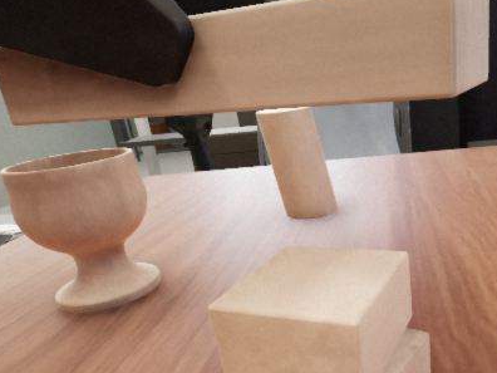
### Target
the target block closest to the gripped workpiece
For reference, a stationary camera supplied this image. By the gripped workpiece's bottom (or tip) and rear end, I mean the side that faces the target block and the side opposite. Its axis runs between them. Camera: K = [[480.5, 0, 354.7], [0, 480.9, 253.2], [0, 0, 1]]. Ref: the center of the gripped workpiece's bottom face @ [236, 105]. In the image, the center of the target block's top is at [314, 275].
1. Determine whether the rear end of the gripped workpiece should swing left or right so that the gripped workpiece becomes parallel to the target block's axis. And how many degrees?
0°

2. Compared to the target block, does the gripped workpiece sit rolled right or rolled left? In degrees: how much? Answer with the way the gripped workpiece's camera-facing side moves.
0°

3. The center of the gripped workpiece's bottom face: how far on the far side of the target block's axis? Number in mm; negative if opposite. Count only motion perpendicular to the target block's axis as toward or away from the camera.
16.0

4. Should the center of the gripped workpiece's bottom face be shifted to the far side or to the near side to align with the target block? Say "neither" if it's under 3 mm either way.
near side

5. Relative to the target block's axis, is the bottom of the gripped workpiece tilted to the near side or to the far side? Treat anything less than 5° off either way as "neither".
neither
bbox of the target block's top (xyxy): [201, 243, 411, 324]
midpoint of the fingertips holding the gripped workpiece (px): [243, 60]
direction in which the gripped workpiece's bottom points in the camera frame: [0.09, 0.92, 0.37]
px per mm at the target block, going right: 5.4
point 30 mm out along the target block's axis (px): [290, 109]

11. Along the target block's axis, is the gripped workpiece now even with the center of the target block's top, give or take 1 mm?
no
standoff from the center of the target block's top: 30.7 mm
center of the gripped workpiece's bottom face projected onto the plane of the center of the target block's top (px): [264, 253]
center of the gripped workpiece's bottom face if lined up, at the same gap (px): [289, 104]
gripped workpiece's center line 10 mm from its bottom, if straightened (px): [226, 48]
